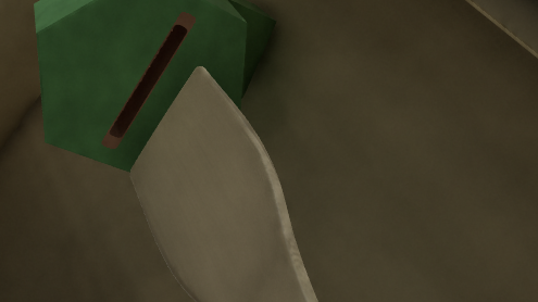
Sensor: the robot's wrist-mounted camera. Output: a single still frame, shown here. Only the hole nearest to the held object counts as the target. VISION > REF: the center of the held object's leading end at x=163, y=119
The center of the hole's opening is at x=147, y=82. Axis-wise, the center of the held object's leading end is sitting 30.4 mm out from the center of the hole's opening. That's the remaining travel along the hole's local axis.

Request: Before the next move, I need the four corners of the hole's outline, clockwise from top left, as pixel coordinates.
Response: x=176, y=22, x=189, y=29, x=120, y=139, x=107, y=134
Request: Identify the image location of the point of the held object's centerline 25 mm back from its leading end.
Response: x=183, y=152
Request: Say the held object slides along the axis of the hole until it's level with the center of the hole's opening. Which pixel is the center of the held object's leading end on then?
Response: x=151, y=87
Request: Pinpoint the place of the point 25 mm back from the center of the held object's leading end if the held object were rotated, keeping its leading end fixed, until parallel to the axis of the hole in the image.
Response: x=176, y=149
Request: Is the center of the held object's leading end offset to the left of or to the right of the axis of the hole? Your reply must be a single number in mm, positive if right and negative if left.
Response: 1
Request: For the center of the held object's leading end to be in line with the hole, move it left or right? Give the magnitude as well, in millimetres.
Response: 1 mm left
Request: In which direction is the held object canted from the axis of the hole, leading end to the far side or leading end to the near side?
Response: Near side
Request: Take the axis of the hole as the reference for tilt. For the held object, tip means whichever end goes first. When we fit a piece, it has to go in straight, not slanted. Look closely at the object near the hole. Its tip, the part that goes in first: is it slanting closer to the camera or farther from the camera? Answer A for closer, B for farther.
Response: A
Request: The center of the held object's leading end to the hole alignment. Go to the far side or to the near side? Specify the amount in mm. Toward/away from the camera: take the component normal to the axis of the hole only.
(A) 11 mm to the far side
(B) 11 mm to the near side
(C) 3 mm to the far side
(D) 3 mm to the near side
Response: D
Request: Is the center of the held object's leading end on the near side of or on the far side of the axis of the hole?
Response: Far side
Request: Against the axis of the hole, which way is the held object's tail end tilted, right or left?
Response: Right
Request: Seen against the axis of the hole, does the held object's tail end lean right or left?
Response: Right
